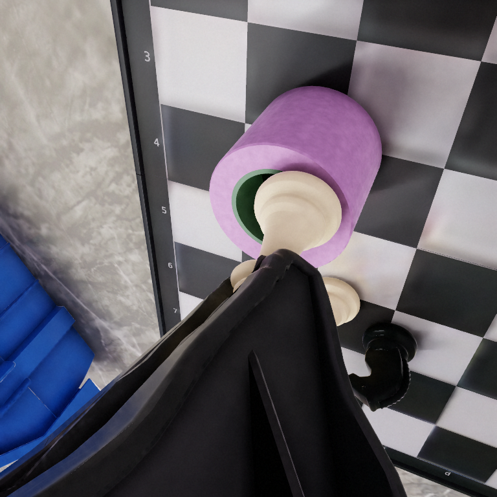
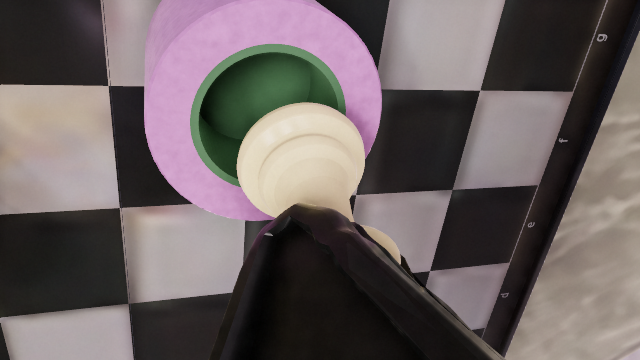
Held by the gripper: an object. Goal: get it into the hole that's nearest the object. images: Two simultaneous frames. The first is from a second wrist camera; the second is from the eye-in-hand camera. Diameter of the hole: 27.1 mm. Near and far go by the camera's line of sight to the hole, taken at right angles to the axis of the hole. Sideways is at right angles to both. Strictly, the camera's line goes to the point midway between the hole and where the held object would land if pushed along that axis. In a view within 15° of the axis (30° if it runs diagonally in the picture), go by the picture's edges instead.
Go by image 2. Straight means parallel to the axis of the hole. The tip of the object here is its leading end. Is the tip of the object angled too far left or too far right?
Too far right
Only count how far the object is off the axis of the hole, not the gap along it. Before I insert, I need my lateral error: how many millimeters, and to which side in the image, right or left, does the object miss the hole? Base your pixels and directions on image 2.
1.7 mm, right
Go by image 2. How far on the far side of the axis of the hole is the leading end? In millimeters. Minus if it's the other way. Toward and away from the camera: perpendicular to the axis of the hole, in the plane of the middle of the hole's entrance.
9.0
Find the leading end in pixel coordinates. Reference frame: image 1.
(299, 206)
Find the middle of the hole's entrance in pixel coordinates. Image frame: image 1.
(277, 212)
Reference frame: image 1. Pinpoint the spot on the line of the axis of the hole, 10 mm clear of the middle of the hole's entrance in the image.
(264, 232)
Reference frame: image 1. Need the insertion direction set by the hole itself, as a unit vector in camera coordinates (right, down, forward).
[0.39, -0.61, 0.69]
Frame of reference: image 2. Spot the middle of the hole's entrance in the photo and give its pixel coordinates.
(271, 122)
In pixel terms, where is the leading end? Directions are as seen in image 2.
(299, 158)
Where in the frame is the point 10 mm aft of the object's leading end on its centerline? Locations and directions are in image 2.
(310, 186)
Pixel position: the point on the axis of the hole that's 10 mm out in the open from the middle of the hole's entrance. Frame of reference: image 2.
(282, 145)
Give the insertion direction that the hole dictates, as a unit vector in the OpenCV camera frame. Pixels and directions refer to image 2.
[-0.28, -0.49, 0.82]
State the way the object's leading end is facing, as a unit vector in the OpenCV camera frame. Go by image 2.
[-0.23, -0.55, 0.80]
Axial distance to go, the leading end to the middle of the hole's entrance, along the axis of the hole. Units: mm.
1.7 mm
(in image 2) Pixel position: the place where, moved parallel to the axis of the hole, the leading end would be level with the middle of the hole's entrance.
(297, 154)
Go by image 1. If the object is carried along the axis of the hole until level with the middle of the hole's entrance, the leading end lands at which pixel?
(300, 203)
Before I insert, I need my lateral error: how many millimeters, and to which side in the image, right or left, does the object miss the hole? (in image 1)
4.6 mm, right
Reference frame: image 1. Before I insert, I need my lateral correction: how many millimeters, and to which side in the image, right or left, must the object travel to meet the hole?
4.6 mm, left
